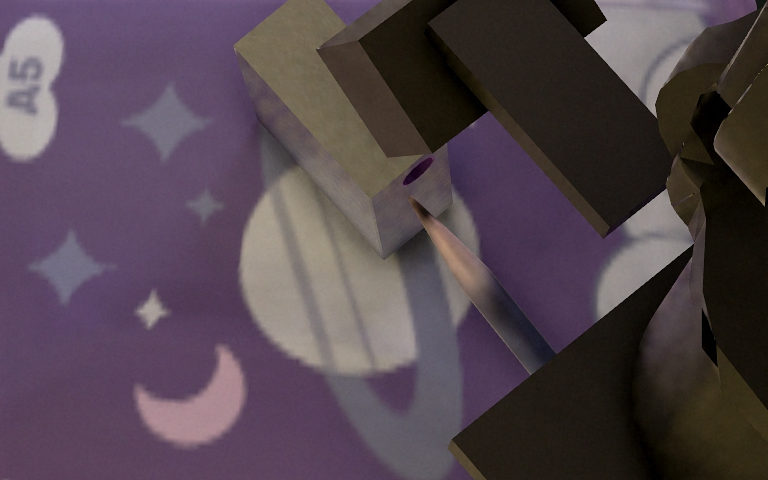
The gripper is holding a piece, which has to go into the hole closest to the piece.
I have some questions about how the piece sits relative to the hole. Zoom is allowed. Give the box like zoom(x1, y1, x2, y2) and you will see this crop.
zoom(340, 120, 510, 290)
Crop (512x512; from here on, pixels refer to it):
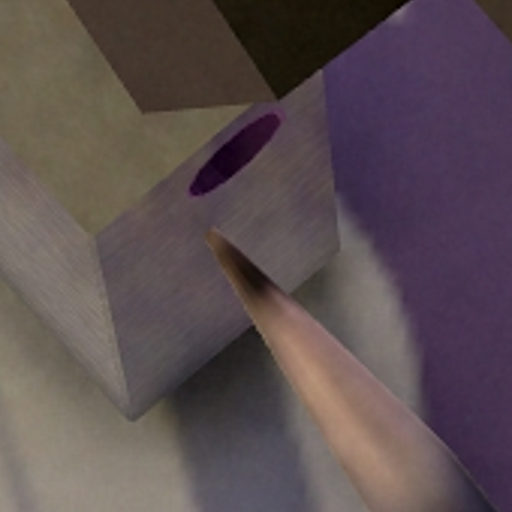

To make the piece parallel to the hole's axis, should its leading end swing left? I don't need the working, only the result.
yes

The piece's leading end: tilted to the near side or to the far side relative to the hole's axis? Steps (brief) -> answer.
If it were straight, the piece would be seen about 76° from end-on
It's seen about 87° from end-on
Its rear end leans 87 - 76 = 11° to the far side, so its leading end points to the near side
=> near side

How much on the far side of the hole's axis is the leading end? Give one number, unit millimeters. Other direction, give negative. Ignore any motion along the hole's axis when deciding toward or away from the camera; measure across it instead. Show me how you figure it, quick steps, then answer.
Leading end at [208, 230], hole at [235, 154]
Gap along the axis ≈ 3.2 mm
Pushed straight in, it lands at [178, 197]
Its miss has a component of 6.3 px to the near side
Scale that way ≈ 3.5 px/mm
Offset = 6.3 / 3.5 = 1.8 mm
=> -1.8

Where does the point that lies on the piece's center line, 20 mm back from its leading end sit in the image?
[388, 454]

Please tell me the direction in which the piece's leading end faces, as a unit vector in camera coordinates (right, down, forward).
[-0.63, -0.78, 0.05]

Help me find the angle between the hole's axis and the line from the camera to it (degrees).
76 degrees

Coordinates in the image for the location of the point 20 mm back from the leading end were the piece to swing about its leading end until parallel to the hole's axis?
[396, 439]

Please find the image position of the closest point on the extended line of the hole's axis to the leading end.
[265, 187]
